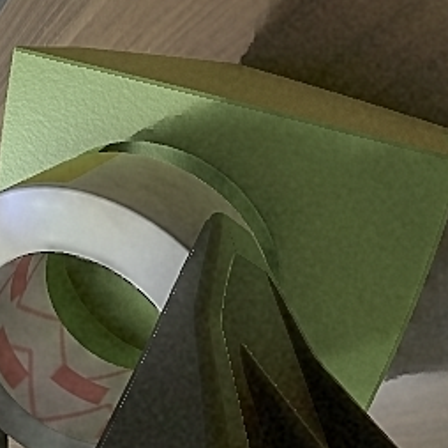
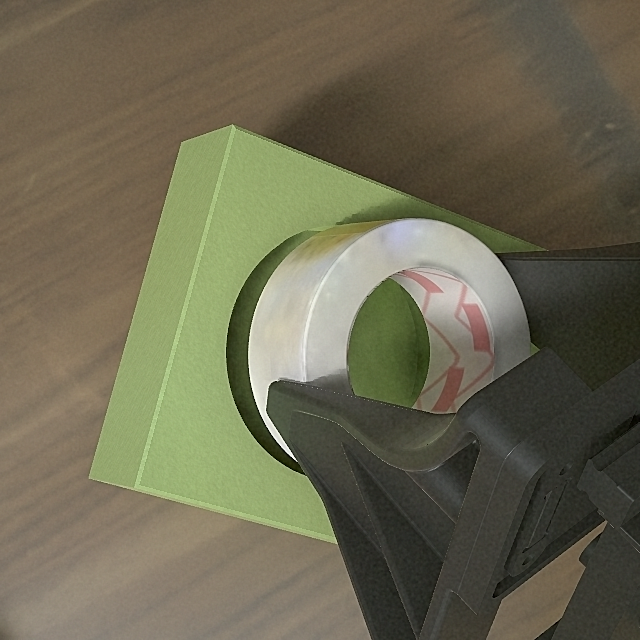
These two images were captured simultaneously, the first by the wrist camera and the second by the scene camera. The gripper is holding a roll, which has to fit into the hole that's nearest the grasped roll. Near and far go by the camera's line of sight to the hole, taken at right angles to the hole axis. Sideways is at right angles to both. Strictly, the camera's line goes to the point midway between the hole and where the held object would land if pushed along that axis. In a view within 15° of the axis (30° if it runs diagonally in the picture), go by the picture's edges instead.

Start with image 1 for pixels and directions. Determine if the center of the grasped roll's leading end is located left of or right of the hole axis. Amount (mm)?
0 mm
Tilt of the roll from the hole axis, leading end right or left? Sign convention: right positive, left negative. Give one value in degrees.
-3
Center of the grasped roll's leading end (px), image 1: [127, 293]
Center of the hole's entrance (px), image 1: [143, 277]
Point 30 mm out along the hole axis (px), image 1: [85, 333]
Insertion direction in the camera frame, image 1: [0.35, -0.09, 0.93]
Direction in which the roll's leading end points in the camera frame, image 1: [0.31, -0.12, 0.94]
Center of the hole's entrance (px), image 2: [342, 352]
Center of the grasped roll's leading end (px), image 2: [361, 352]
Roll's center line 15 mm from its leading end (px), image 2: [393, 354]
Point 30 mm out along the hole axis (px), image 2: [401, 352]
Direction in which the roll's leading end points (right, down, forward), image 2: [-0.51, -0.01, 0.86]
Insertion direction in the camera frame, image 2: [-0.47, 0.03, 0.88]
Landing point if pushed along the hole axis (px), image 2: [343, 352]
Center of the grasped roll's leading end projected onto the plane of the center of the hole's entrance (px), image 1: [144, 277]
